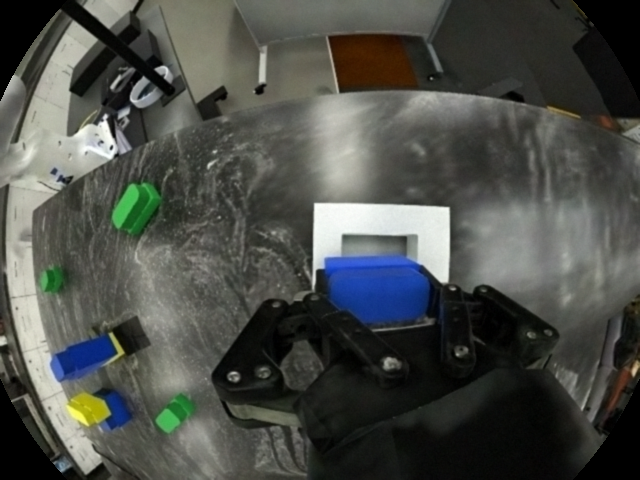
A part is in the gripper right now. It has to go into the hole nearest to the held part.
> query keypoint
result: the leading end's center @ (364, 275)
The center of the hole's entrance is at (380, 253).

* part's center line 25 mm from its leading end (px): (370, 284)
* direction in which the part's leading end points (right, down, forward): [0.00, -0.10, 1.00]

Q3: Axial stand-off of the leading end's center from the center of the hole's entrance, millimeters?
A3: Can't tell exactly when looking along the axis: about 0 to 14 mm. A look from the side would help.
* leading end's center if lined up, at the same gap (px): (381, 253)
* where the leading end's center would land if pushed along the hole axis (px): (363, 274)

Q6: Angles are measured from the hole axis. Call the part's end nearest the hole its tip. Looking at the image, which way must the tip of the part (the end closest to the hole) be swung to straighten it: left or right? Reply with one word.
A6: right

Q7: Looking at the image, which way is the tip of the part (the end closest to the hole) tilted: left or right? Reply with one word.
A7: left

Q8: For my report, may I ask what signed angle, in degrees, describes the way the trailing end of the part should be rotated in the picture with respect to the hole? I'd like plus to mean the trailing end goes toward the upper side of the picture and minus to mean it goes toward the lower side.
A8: +7°

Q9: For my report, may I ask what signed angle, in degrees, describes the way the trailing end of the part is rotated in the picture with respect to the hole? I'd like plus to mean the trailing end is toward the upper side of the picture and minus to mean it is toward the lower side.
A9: -7°

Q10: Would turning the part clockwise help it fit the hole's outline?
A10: Yes.

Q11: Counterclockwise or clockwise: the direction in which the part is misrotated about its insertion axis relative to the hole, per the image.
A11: counterclockwise

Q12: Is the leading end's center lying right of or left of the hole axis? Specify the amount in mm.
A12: 14 mm left

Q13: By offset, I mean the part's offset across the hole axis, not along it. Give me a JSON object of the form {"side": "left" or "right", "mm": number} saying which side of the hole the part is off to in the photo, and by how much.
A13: {"side": "left", "mm": 14}

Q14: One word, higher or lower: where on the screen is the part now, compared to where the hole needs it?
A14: lower
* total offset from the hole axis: 22 mm
